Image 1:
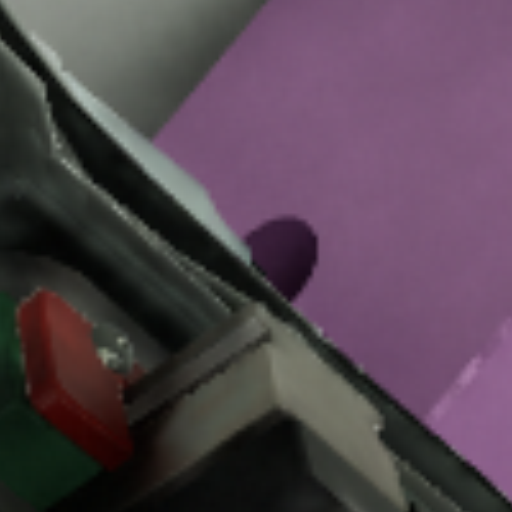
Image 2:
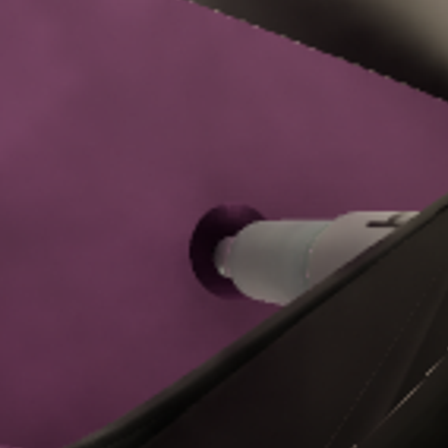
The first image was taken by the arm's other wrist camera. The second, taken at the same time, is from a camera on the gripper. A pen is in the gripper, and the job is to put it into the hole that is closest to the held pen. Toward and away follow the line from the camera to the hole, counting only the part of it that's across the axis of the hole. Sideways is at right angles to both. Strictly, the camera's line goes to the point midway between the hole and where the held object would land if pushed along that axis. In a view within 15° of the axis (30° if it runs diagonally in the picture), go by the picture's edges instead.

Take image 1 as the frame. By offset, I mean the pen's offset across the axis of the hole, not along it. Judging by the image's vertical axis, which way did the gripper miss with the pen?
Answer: Down
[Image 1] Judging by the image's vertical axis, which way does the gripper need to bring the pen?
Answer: Up
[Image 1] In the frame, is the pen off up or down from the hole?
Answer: down
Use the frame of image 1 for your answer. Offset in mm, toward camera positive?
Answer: 1.0 mm
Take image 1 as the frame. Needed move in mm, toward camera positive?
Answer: -1.0 mm
